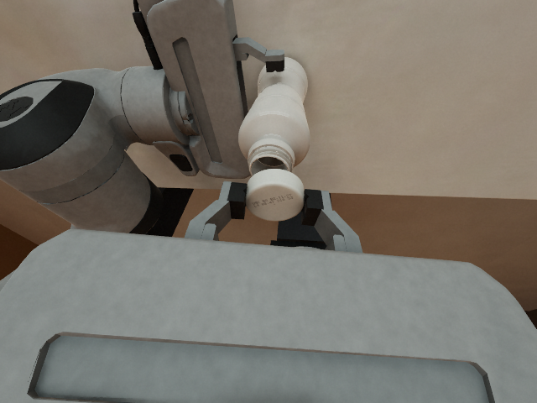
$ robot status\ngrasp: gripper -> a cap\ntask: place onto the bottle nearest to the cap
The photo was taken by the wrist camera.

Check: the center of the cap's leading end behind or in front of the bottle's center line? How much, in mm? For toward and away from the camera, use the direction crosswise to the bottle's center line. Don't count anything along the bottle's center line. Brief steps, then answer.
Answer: Leading end at x=274, y=190, bottle at x=269, y=172
Gap along the axis ≈ 29.8 mm
Pushed straight on, it lands at x=278, y=162
Its miss has a component of 11.0 px toward the viewer
Scale that way ≈ 0.97 px/mm
Offset = 11.0 / 0.97 = 11.3 mm
=> 11.3 mm in front

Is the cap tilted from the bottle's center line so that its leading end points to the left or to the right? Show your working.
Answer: Leading end at x=274, y=190
10 mm back along its center line: x=274, y=201
If it were straight, that would be at x=273, y=201
The difference has a component of 0.8 px to the right
At about 1.54 px/mm, that's 0.8 / 1.54 = 0.5 mm
Its rear end leans asin(0.5 / 10) = 3° that way, so its leading end points to the left
=> left

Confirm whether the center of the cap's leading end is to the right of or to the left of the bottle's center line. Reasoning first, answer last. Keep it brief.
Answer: Leading end at x=274, y=190, bottle at x=269, y=172
Gap along the axis ≈ 29.8 mm
Pushed straight on, it lands at x=278, y=162
Its miss has a component of 7.6 px to the right
Scale that way ≈ 1.27 px/mm
Offset = 7.6 / 1.27 = 6.0 mm
=> right
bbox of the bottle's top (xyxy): [249, 155, 289, 186]
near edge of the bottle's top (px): x=271, y=155
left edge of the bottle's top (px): x=248, y=169
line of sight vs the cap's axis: 46°
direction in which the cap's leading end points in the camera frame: [0.05, -0.75, 0.66]
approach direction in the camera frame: [0.11, -0.76, 0.64]
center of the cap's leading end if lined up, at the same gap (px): x=265, y=199
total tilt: 3°
